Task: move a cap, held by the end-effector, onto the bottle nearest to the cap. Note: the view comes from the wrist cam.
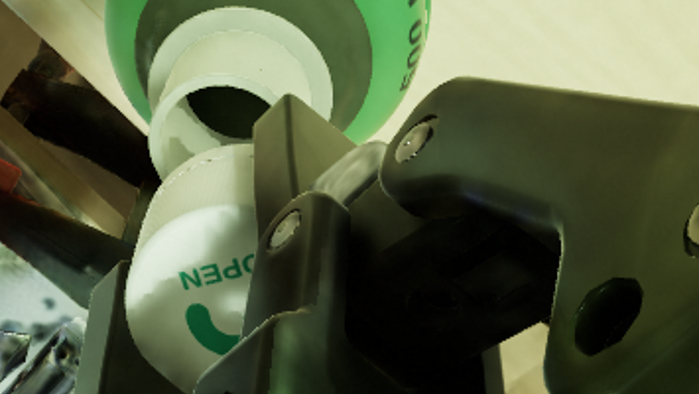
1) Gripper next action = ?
Swing the cap's tail end 5° to the far side, pivoting on its leading end. Move the cap 7.4 mm left. Then guide it straight on.
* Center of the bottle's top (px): [224, 145]
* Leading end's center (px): [249, 243]
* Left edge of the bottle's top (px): [148, 126]
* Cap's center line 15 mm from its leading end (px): [240, 291]
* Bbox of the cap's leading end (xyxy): [144, 143, 357, 338]
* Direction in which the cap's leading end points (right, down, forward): [0.14, -0.30, 0.94]
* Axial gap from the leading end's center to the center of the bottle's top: 26.9 mm
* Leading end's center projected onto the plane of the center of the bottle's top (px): [268, 159]
